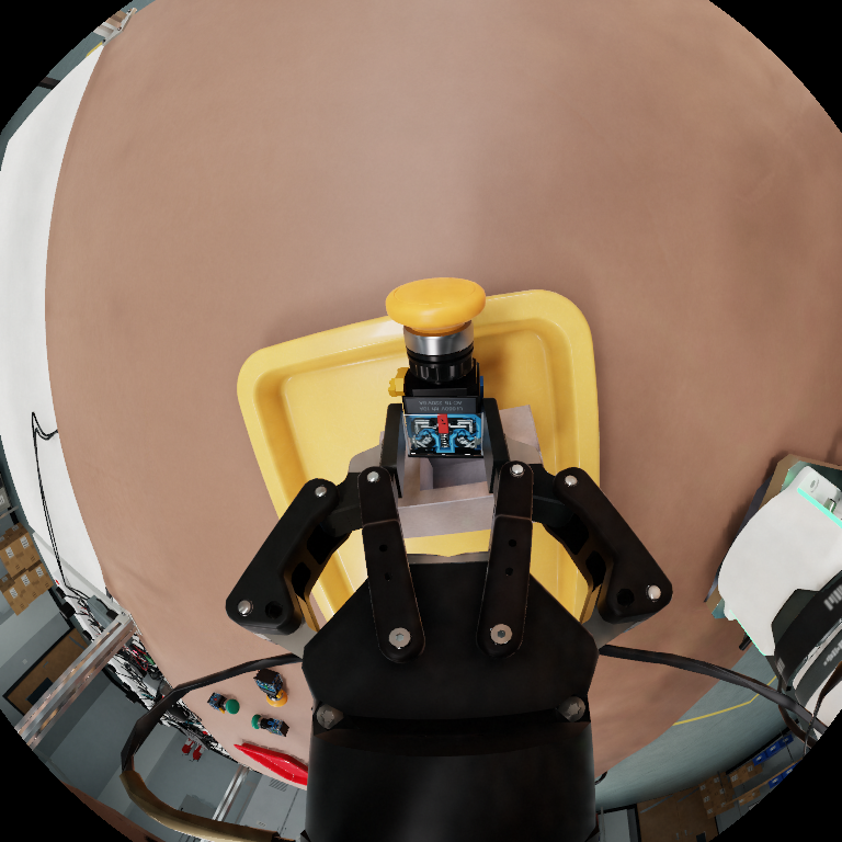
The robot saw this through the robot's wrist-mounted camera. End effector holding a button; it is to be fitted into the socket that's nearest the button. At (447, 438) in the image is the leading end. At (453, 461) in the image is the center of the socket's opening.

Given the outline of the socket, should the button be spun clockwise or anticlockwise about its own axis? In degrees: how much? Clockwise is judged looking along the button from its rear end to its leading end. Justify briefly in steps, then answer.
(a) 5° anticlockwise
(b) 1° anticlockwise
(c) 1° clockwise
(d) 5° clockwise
Across its leading end, its midline runs from (412, 438) to (483, 438)
Matched to the socket, that would run from (412, 440) to (483, 436)
So it's rolled about 5° clockwise
=> a
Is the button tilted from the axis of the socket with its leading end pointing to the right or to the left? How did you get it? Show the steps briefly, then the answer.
Leading end at (447, 438)
50 mm back along its center line: (440, 350)
If it were straight, that would be at (418, 367)
The difference has a component of 27.4 px to the right
At about 2.44 px/mm, that's 27.4 / 2.44 = 11.2 mm
Its rear end leans asin(11.2 / 50) = 13° that way, so its leading end points to the left
=> left
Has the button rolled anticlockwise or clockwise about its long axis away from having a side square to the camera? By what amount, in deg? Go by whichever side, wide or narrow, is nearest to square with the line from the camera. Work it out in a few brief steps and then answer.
Across its leading end, its midline runs from (412, 438) to (483, 438)
Square to the camera, that would run from (412, 441) to (483, 435)
So it's rolled about 7° clockwise
=> clockwise, 7°
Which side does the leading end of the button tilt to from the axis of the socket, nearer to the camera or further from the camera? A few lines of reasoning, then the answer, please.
If it were straight, the button would be seen about 38° from end-on
It's seen about 47° from end-on
Its rear end leans 47 - 38 = 9° further from the camera, so its leading end points nearer to the camera
=> nearer
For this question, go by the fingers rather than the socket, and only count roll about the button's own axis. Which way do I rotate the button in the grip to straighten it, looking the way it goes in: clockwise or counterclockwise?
counterclockwise
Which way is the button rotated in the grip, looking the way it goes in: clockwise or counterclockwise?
clockwise
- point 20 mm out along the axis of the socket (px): (445, 441)
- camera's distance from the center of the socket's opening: 19.6 cm
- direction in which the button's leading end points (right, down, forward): [0.11, 0.76, 0.64]
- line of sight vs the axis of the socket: 34°
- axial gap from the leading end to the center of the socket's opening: 22.1 mm
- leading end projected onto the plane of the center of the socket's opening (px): (456, 460)
